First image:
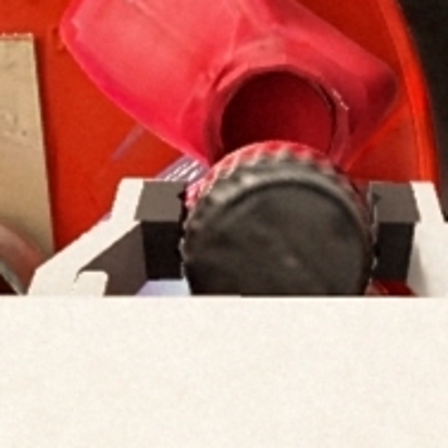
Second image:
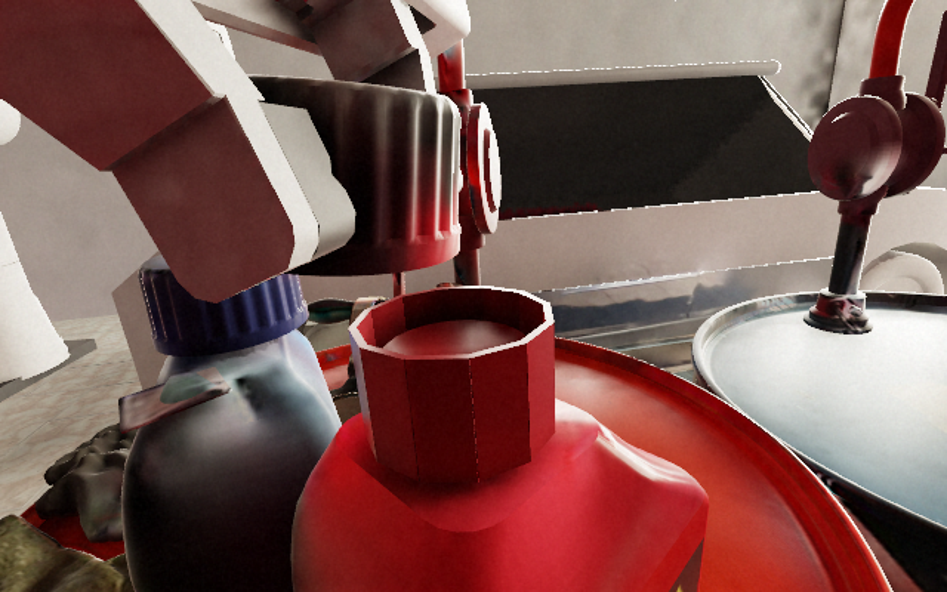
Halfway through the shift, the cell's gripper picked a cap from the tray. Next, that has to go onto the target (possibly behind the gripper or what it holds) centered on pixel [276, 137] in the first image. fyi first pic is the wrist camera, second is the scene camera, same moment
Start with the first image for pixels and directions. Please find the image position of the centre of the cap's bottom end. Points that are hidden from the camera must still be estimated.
(277, 231)
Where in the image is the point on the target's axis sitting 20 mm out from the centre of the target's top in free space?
(278, 156)
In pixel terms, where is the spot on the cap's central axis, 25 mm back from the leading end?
(278, 256)
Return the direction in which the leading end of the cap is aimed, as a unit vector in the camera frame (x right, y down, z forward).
[-0.04, -0.12, 0.99]
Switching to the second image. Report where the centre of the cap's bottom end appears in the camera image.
(342, 241)
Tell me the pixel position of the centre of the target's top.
(452, 315)
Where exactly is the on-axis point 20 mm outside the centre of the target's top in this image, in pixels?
(443, 209)
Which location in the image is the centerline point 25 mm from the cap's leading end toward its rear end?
(339, 99)
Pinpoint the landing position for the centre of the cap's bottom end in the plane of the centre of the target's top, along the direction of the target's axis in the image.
(353, 313)
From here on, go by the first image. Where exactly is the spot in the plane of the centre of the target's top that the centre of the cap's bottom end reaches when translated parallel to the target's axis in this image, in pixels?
(276, 212)
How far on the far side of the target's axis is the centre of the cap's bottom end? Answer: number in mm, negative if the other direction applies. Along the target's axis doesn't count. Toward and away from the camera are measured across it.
+20.3
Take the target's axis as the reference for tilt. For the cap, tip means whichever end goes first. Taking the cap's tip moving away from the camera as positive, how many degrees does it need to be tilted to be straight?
-7.8°
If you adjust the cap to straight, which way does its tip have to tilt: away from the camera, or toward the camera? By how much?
Toward the camera, 7.8 degrees
